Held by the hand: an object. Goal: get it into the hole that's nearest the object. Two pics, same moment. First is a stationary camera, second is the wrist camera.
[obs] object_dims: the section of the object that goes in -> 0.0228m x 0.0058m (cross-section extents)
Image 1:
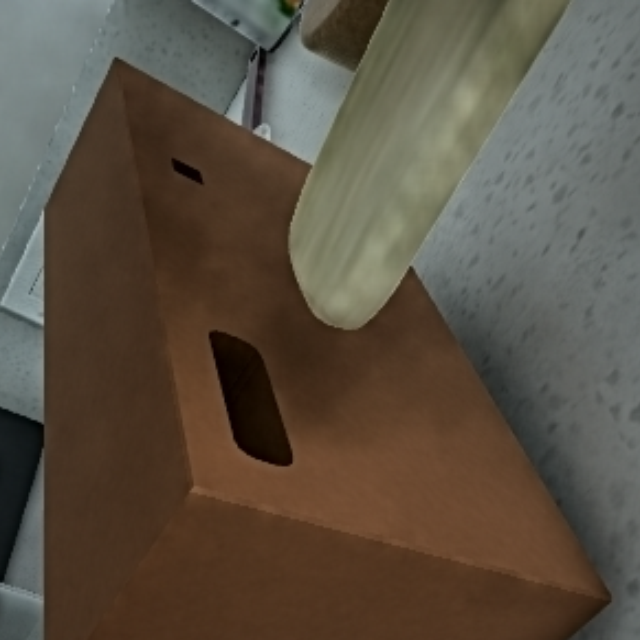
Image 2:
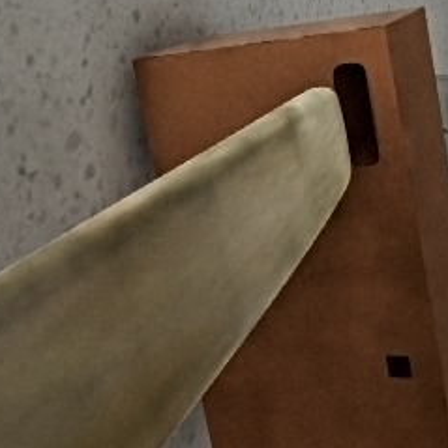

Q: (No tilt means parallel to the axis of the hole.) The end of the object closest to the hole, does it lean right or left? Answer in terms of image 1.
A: It leans right.
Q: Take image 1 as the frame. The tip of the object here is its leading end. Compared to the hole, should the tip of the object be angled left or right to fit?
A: Left.
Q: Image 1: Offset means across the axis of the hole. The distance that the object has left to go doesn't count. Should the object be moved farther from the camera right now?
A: Yes
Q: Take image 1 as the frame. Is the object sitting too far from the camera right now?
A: No
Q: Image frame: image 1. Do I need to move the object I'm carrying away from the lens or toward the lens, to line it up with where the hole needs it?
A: I need to move it away from the lens.
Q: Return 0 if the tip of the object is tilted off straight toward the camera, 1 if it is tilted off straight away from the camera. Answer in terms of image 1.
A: 1
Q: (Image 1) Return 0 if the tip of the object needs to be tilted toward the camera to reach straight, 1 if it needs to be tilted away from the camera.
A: 0
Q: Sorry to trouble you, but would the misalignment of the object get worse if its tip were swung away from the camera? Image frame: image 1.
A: Yes
